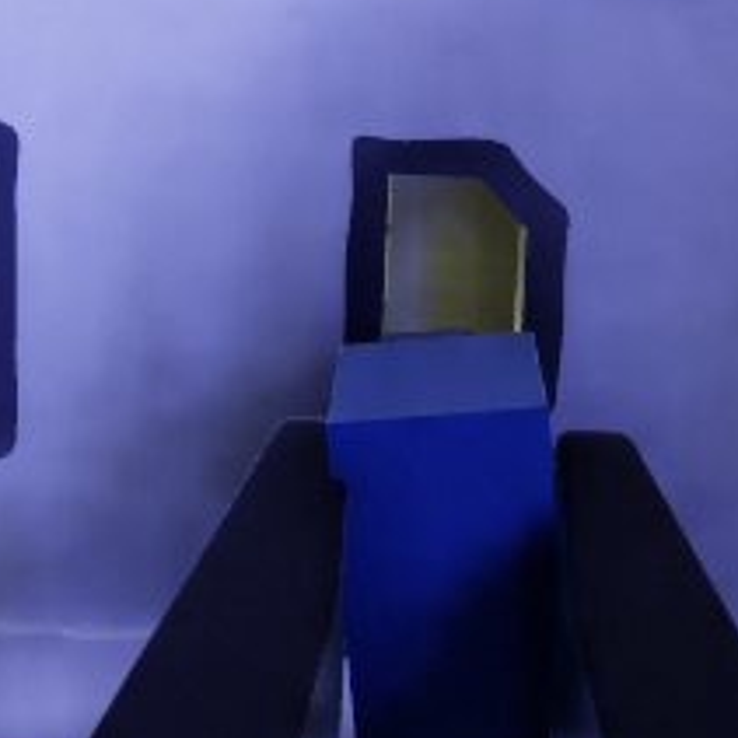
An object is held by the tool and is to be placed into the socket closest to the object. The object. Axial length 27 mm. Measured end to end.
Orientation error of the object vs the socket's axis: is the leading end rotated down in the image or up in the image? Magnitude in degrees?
up, 3.5°
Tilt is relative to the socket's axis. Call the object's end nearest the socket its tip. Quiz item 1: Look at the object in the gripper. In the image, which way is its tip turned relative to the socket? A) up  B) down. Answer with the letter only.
A
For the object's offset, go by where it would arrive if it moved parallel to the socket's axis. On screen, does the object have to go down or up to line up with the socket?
Up
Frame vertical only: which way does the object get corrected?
Toward the top
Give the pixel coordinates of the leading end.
(447, 444)
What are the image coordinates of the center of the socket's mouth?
(453, 306)
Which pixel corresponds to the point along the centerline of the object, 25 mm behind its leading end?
(451, 583)
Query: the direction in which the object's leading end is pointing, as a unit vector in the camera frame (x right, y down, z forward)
[-0.03, -0.21, 0.98]
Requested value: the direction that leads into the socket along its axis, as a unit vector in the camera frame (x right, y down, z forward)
[-0.02, -0.15, 0.99]
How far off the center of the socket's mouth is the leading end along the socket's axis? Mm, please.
Can't tell exactly when looking along the axis: roughly 0 to 9 mm. A side view would help.
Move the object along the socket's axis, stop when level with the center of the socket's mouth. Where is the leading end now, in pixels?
(446, 425)
